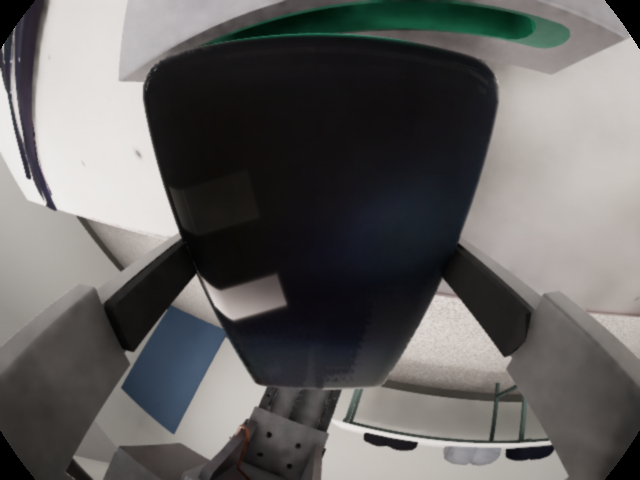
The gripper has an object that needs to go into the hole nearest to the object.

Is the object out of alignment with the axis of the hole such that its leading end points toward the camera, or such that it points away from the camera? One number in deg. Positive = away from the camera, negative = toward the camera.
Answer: -17
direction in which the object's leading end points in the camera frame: [0.01, -0.78, -0.63]
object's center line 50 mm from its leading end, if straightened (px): (323, 264)
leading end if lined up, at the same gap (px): (317, 32)
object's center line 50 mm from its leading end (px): (319, 232)
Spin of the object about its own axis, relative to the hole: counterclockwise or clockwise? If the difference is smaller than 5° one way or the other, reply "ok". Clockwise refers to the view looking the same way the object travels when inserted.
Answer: clockwise
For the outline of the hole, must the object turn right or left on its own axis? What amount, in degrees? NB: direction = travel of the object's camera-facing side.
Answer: left, 21°
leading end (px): (320, 33)
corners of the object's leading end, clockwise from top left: (147, 59), (167, 57), (476, 59), (495, 61)
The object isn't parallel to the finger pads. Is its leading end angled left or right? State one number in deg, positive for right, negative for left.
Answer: -1
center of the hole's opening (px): (317, 24)
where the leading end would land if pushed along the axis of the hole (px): (320, 25)
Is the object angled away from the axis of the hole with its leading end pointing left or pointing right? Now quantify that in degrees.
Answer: right, 1°
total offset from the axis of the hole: 0.8 mm
